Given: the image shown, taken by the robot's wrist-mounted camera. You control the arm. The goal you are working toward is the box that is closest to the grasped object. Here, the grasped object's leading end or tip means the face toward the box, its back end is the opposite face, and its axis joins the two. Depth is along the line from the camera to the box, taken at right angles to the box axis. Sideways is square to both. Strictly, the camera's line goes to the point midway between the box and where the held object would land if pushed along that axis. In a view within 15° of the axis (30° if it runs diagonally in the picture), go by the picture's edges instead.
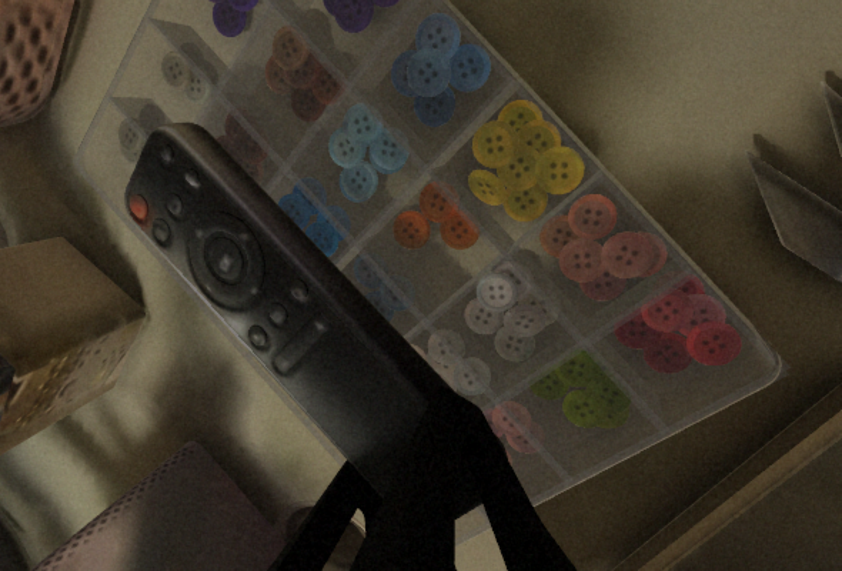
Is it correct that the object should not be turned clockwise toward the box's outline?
No

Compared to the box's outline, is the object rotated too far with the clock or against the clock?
against

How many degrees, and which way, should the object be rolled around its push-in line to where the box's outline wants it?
2° clockwise.

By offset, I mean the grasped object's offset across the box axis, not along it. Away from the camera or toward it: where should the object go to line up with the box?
Toward it

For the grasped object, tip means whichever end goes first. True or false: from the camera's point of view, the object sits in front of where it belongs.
False

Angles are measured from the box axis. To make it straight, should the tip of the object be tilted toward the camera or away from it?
The tip should be tilted 4° away from the camera.

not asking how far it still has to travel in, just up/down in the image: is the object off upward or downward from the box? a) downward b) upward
a
